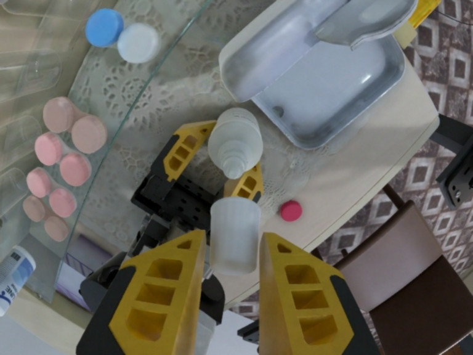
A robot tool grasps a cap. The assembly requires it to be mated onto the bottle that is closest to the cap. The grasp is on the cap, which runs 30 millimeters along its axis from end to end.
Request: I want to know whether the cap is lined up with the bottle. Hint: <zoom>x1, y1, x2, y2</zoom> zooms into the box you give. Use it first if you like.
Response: <zoom>190, 140, 330, 280</zoom>
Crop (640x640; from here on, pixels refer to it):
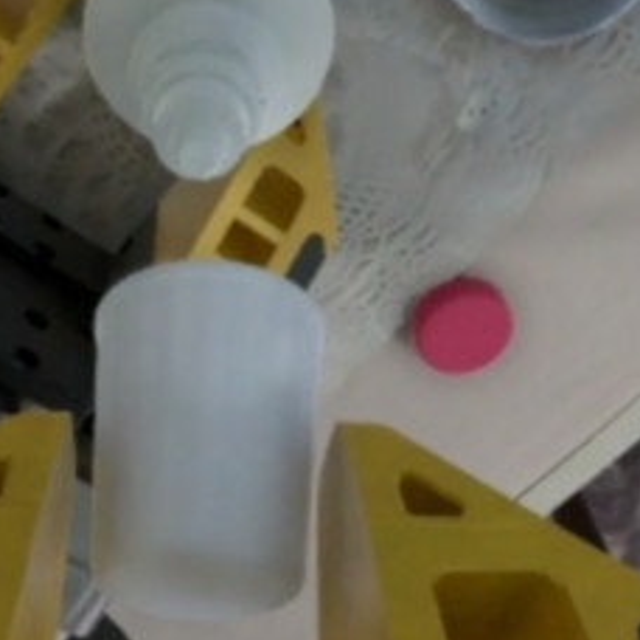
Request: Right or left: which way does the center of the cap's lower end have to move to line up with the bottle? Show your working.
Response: Leading end at [209, 326], bottle at [197, 158]
Gap along the axis ≈ 33.9 mm
Pushed straight on, it lands at [213, 183]
Its miss has a component of 16.7 px right
Scale that way ≈ 7.45 px/mm
Offset = 16.7 / 7.45 = 2.2 mm
Final answer: left
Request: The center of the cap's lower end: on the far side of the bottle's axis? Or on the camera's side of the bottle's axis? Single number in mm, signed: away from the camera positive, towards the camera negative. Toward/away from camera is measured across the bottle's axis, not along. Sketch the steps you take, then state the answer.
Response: Leading end at [209, 326], bottle at [197, 158]
Gap along the axis ≈ 33.9 mm
Pushed straight on, it lands at [213, 183]
Its miss has a component of 23.8 px away from the camera
Scale that way ≈ 6.7 px/mm
Offset = 23.8 / 6.7 = 3.6 mm
Final answer: 3.6
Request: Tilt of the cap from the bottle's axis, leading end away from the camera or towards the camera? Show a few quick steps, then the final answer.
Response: If it were straight, the cap would be seen about 34° from end-on
It's seen about 56° from end-on
Its tail end leans 56 - 34 = 22° away from the camera, so its leading end points towards the camera
Final answer: towards
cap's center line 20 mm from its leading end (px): [202, 494]
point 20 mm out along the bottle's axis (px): [193, 233]
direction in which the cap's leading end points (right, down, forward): [0.04, -0.75, 0.66]
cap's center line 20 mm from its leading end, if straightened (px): [206, 447]
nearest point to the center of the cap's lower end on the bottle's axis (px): [190, 298]
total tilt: 22°
